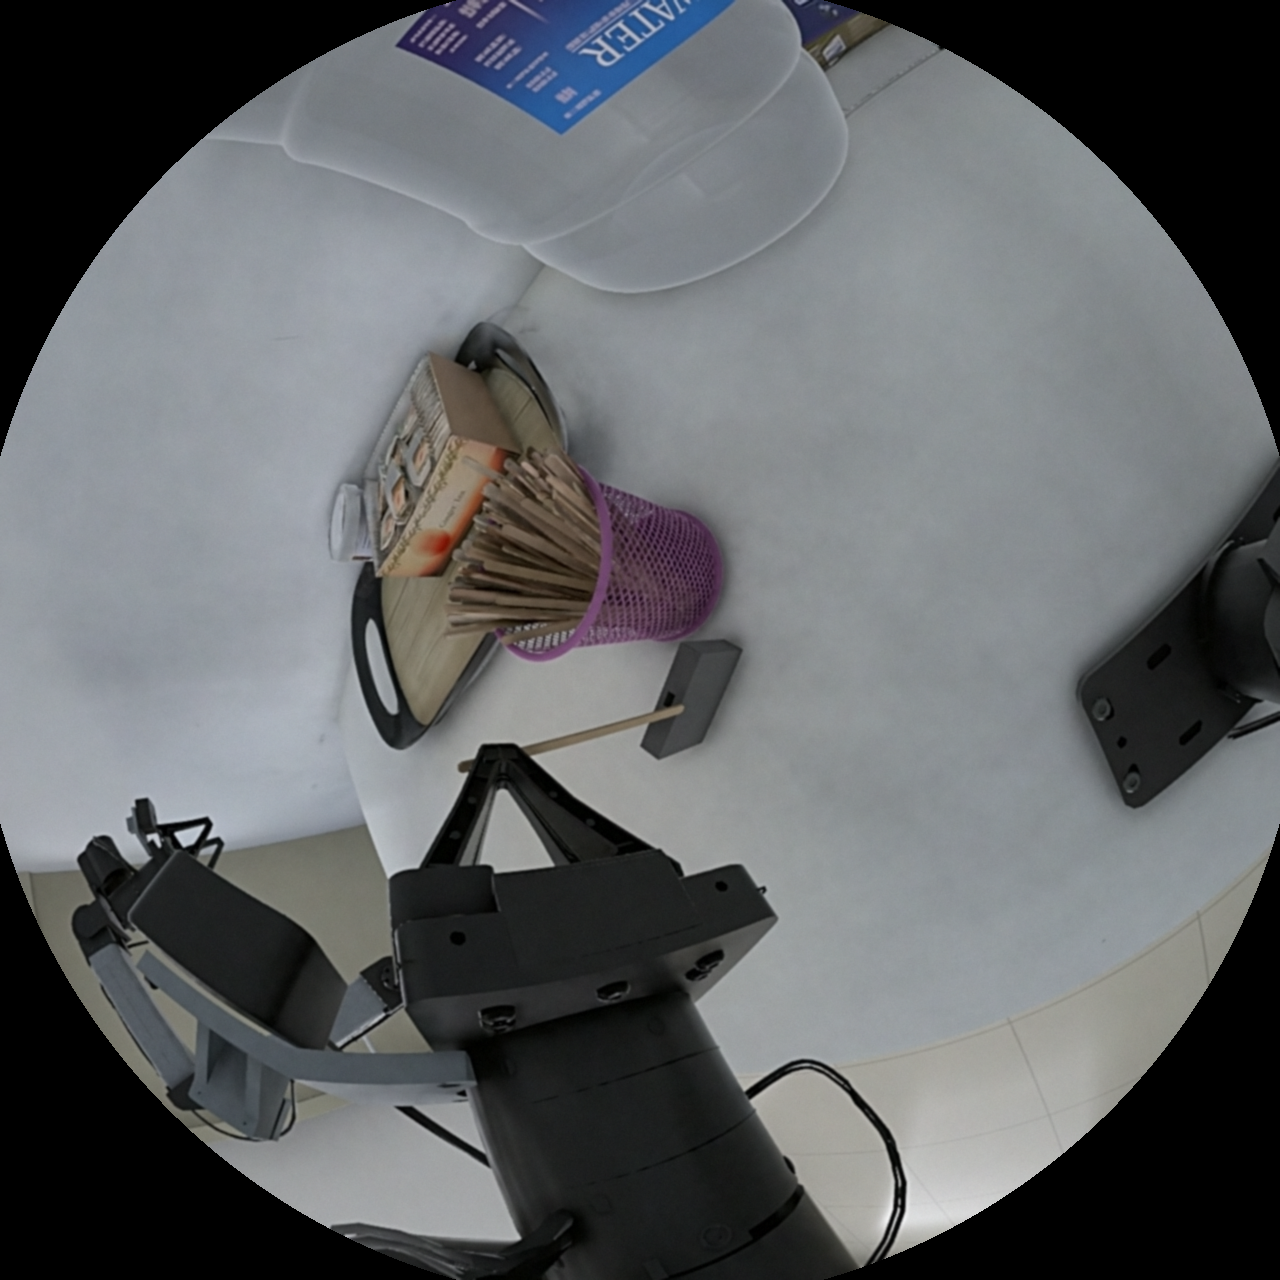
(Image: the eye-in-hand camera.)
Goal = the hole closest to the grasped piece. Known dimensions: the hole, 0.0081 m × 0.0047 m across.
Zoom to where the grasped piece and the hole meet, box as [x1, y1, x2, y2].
[620, 660, 720, 760]
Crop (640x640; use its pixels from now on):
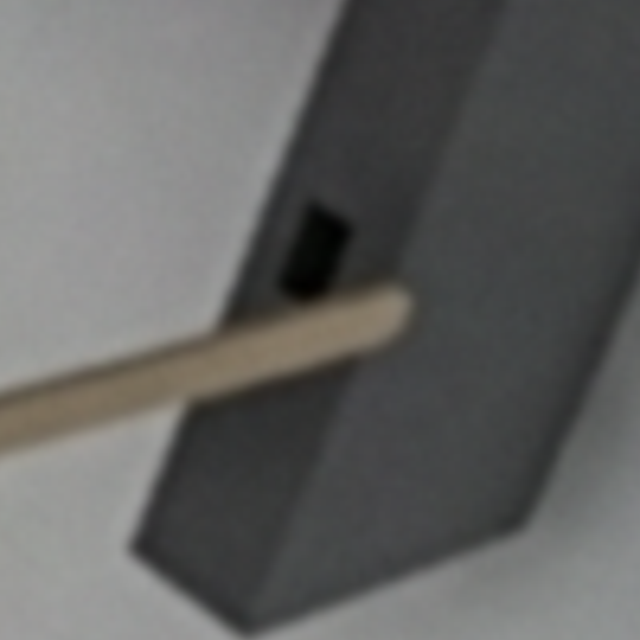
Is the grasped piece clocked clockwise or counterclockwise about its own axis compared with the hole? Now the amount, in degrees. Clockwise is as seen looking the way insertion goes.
Unclear from this view: somewhere between 19 deg clockwise and 12 deg counterclockwise. I'd look again from closer, or from another side.
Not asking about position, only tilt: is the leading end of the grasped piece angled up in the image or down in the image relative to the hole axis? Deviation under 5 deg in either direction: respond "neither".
neither
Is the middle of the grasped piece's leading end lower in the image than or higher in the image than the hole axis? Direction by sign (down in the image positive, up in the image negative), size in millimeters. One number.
5.3
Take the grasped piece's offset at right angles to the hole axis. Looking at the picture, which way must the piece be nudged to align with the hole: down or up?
Up
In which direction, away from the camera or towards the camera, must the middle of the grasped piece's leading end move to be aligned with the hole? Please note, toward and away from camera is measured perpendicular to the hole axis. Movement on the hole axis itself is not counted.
Away
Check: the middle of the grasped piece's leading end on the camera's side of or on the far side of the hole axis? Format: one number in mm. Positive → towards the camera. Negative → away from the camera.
7.9
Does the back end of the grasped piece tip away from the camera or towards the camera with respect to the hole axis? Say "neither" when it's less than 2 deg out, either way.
Away
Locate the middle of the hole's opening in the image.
[314, 256]
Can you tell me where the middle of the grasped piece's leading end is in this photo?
[400, 307]
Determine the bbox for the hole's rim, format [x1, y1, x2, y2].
[274, 196, 355, 316]
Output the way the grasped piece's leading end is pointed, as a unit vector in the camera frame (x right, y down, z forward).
[0.76, -0.11, 0.64]
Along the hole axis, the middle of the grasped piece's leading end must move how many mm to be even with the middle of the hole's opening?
1.8 mm
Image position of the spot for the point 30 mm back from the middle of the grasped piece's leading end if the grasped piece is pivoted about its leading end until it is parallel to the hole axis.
[150, 374]
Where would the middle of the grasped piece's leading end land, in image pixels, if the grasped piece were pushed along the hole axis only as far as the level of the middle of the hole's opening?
[414, 303]
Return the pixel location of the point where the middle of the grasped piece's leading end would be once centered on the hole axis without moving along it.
[300, 259]
